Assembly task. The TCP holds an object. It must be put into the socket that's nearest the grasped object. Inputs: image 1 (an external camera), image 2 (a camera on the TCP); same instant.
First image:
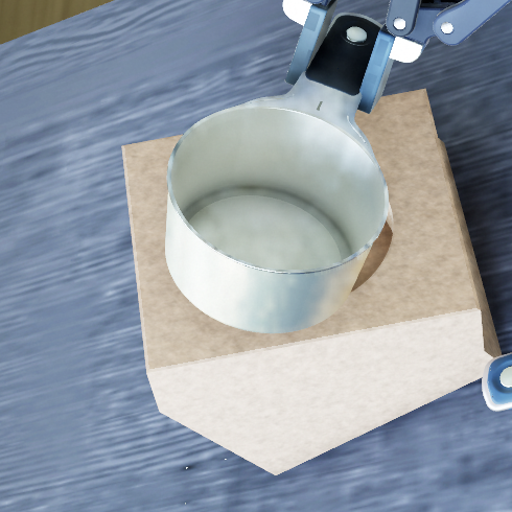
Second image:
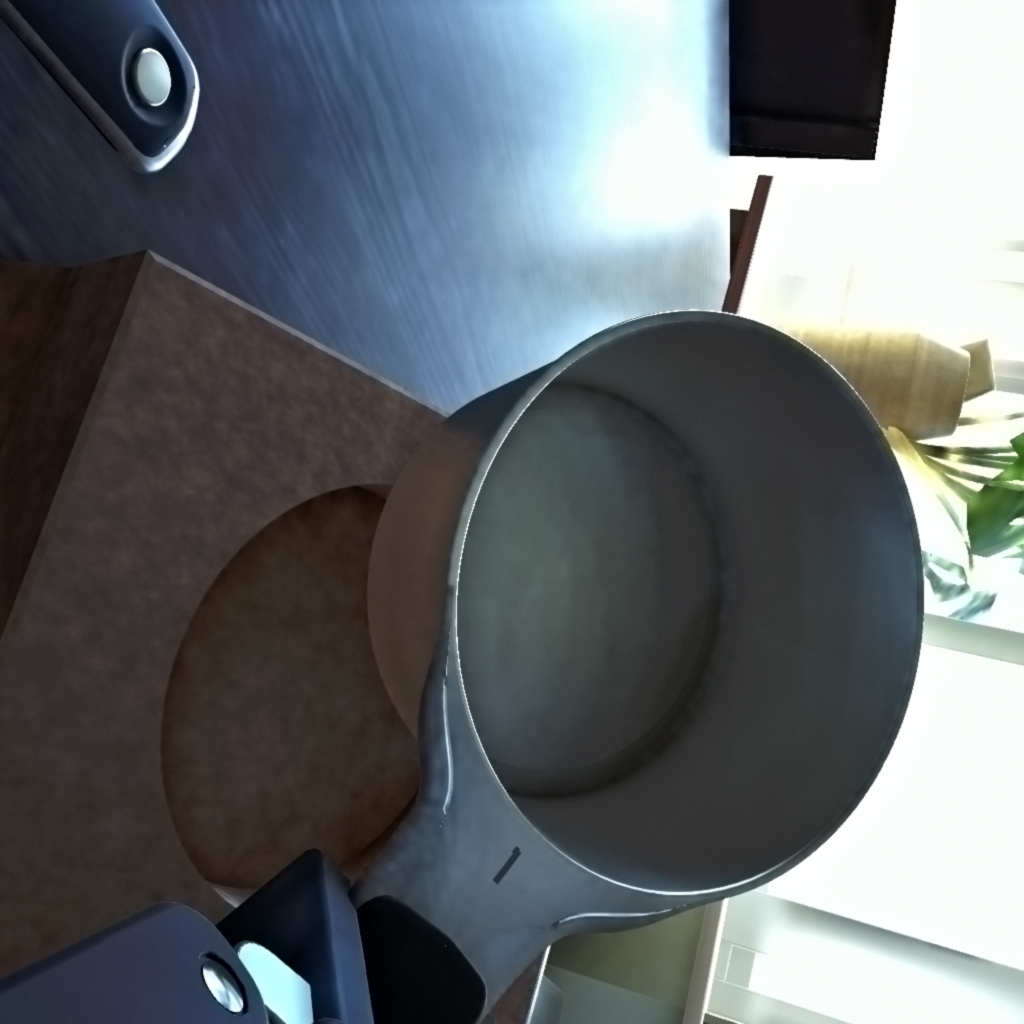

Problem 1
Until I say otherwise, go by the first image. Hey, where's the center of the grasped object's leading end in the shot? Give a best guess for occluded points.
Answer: (260, 258)

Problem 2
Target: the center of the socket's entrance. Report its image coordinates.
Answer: (295, 230)

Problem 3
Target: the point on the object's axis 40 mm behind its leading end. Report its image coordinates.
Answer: (276, 193)

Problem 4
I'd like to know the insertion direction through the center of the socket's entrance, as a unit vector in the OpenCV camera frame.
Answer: [0.12, 0.61, 0.78]

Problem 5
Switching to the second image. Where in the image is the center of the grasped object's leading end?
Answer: (563, 588)

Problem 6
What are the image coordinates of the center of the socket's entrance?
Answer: (371, 704)

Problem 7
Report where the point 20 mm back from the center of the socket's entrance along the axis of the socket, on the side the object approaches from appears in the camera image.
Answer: (439, 728)

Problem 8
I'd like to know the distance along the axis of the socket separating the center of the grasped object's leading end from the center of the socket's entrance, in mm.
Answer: 24.6 mm

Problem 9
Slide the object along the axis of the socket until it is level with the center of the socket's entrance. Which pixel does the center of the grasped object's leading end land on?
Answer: (475, 573)

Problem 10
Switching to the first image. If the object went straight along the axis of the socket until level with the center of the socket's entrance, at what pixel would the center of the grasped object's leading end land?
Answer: (268, 293)

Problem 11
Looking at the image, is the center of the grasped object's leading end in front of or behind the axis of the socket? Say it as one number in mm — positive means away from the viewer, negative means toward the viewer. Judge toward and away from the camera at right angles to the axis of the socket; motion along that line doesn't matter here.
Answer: -29.9

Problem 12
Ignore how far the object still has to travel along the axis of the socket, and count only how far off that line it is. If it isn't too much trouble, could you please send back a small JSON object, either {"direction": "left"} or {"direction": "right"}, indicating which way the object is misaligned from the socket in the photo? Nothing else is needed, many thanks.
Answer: {"direction": "left"}

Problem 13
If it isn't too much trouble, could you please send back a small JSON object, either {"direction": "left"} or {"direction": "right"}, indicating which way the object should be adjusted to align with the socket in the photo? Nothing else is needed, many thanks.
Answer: {"direction": "right"}

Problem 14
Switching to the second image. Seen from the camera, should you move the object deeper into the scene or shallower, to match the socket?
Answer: Shallower

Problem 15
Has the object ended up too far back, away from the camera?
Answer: Yes
